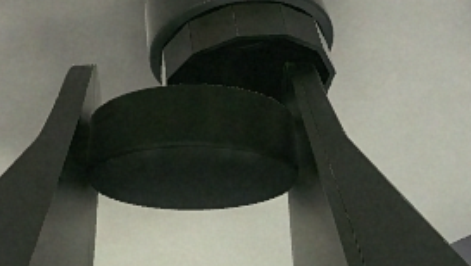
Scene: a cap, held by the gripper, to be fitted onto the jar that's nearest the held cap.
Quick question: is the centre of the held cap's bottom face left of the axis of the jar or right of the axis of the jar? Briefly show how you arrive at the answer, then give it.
Leading end at (192, 127), jar at (249, 89)
Gap along the axis ≈ 7.6 mm
Pushed straight on, it lands at (188, 100)
Its miss has a component of 61.7 px left
Scale that way ≈ 4.17 px/mm
Offset = 61.7 / 4.17 = 14.8 mm
Final answer: left
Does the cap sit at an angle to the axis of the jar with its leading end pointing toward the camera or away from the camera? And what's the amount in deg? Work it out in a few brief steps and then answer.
If it were straight, the cap would be seen about 59° from end-on
It's seen about 68° from end-on
Its back end leans 68 - 59 = 9° away from the camera, so its leading end points toward the camera
Final answer: 9° toward
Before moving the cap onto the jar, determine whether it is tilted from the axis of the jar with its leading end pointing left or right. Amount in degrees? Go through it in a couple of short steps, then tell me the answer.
Leading end at (192, 127)
10 mm back along its center line: (192, 169)
If it were straight, that would be at (197, 166)
The difference has a component of 5.5 px left
At about 4.49 px/mm, that's 5.5 / 4.49 = 1.2 mm
Its back end leans asin(1.2 / 10) = 7° that way, so its leading end points right
Final answer: 7° right
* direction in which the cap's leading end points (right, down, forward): [0.00, -0.85, 0.53]
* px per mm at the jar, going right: 4.2
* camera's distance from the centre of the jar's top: 14.8 cm
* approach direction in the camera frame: [-0.10, -0.75, 0.66]
